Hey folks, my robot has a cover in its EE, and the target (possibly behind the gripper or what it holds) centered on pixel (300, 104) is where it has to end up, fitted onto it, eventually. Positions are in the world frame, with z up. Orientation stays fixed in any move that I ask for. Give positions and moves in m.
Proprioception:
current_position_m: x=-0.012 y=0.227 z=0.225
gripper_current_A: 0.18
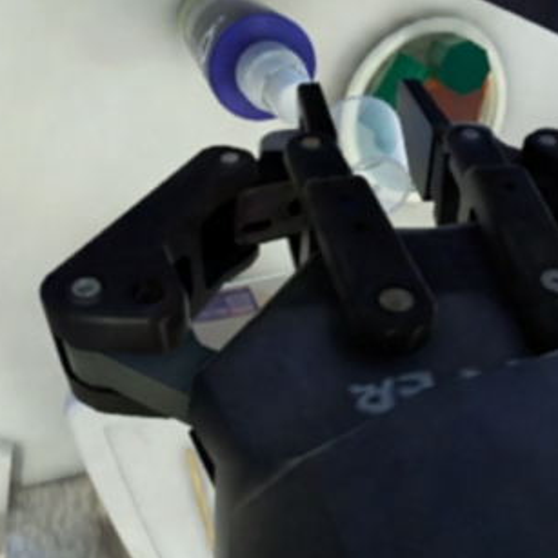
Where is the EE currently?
x=-0.012 y=0.227 z=0.225
